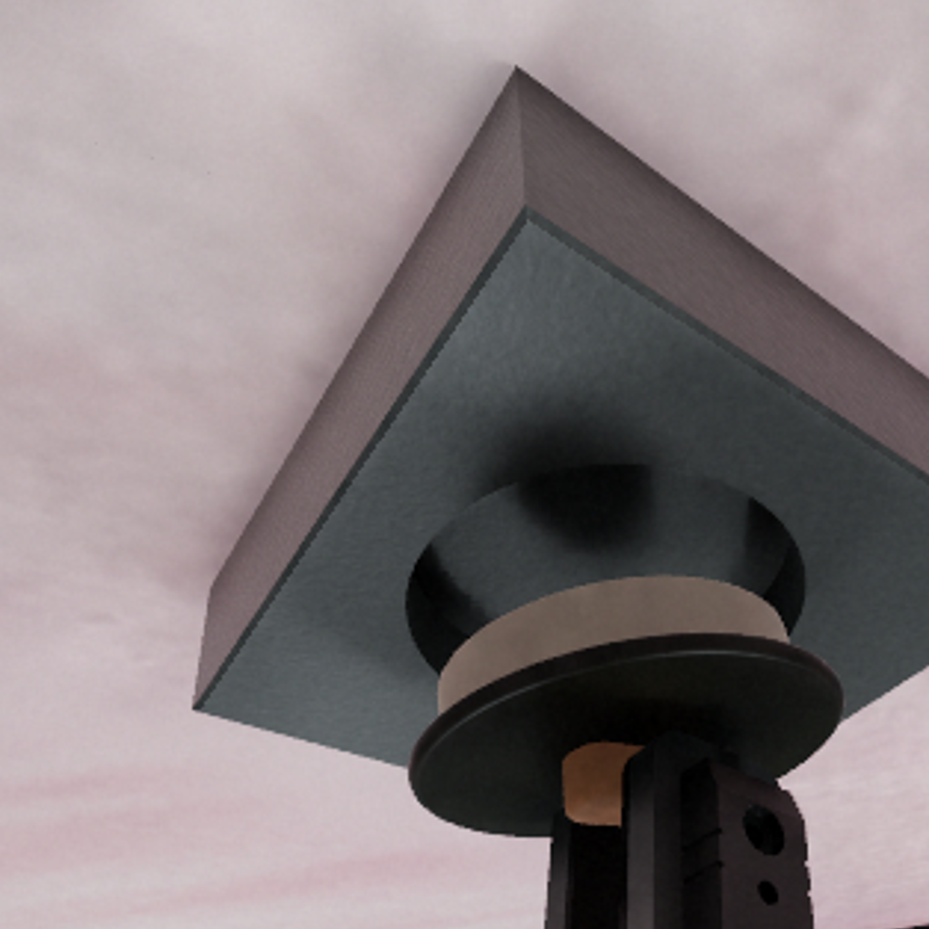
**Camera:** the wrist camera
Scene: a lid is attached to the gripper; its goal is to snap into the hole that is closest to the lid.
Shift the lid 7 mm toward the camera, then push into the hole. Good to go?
Not yet. That move goes the wrong way. Swing the lid's back end 5.5° left and 8.6° toward the camera, pivoting on its leading end. Shift the lid 7 mm away from the camera. Then push it straight in.
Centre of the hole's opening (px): (608, 616)
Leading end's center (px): (613, 673)
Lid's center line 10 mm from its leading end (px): (626, 737)
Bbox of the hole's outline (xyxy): [405, 464, 805, 724]
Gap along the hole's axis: 16 mm
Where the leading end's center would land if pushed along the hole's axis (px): (605, 586)
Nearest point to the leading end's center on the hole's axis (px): (616, 701)
